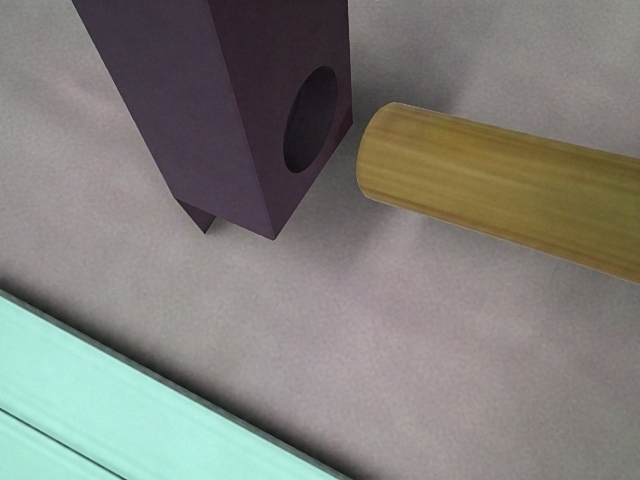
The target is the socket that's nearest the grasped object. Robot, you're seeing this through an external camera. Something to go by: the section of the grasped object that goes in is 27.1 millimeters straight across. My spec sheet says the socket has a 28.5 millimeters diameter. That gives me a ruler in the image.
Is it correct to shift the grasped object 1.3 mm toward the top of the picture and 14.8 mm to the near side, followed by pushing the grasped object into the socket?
Not yet. Tilt the grasped object's tail end 4° toward the bottom of the picture and 12° to the far side, pivoting on its leading end. Then make that move, and guide it straight in.
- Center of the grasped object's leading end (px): [380, 150]
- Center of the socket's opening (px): [312, 121]
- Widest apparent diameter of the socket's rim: 112 px
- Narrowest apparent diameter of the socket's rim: 44 px
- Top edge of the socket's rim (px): [330, 67]
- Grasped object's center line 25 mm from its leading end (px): [464, 173]
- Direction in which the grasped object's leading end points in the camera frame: [-0.80, -0.32, 0.51]
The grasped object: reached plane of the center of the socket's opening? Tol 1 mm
No
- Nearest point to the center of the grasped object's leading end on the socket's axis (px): [366, 140]
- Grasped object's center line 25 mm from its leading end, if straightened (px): [466, 181]
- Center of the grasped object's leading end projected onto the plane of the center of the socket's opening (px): [329, 132]
